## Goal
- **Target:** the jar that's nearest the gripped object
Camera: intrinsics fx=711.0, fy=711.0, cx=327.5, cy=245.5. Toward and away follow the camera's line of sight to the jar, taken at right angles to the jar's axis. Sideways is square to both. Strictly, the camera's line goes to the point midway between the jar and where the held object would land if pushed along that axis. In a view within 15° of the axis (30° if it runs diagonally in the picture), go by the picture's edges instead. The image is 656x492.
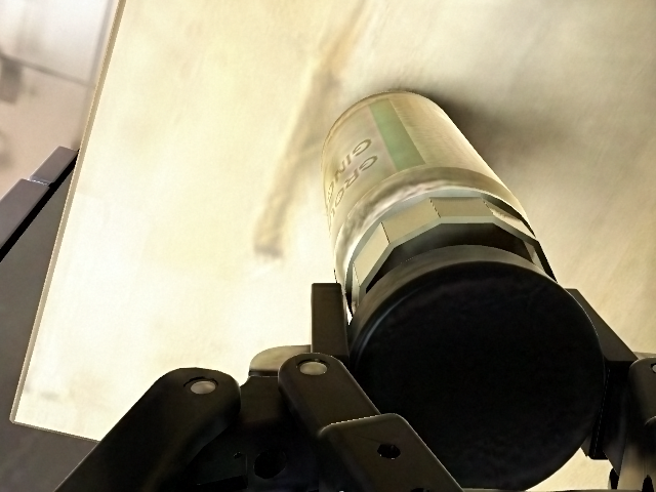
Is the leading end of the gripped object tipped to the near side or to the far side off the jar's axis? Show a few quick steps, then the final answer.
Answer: Leading end at (460, 359)
10 mm back along its center line: (470, 378)
If it were straight, that would be at (472, 388)
The difference has a component of 8.6 px to the near side
At about 4.2 px/mm, that's 8.6 / 4.2 = 2.0 mm
Its back end leans asin(2.0 / 10) = 12° that way, so its leading end points to the far side
Answer: far side
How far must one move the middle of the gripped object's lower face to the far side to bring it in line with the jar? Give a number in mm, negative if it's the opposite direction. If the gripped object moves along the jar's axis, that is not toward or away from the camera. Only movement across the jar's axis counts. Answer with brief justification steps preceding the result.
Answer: Leading end at (460, 359), jar at (456, 309)
Gap along the axis ≈ 7.1 mm
Pushed straight on, it lands at (451, 340)
Its miss has a component of 26.6 px to the far side
Scale that way ≈ 3.97 px/mm
Offset = 26.6 / 3.97 = 6.7 mm
Answer: -6.7
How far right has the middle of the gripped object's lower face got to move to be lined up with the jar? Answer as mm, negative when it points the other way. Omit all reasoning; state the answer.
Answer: 3.7
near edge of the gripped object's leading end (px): (410, 255)
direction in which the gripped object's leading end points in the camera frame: [-0.03, -0.22, 0.97]
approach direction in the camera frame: [-0.08, -0.42, 0.91]
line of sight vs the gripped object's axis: 25°
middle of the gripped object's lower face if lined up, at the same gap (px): (465, 326)
